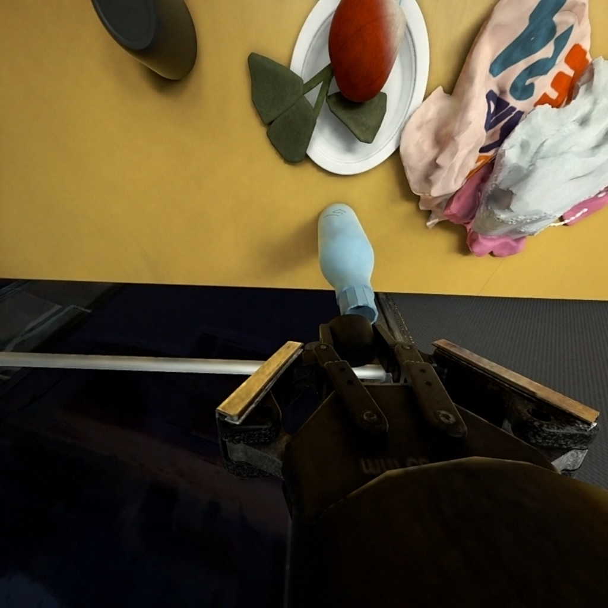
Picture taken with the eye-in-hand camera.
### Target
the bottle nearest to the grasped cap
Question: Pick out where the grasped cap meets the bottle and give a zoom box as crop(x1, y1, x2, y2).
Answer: crop(290, 270, 410, 390)
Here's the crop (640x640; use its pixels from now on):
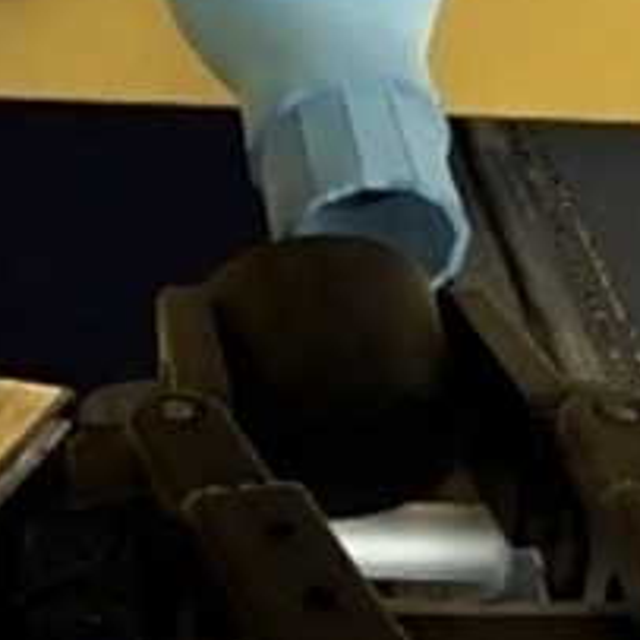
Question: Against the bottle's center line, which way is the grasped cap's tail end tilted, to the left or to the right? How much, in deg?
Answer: 1° left
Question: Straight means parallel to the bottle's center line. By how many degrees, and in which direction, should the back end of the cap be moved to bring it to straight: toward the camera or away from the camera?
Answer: 4°, toward the camera
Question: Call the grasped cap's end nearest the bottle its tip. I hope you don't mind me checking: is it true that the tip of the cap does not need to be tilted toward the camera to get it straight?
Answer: Yes
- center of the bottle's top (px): (372, 250)
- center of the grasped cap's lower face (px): (311, 311)
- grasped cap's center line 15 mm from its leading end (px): (325, 390)
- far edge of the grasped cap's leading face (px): (328, 377)
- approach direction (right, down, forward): [0.03, -0.65, 0.76]
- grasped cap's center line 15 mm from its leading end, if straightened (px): (325, 386)
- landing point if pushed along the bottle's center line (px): (300, 254)
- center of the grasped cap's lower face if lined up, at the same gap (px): (387, 307)
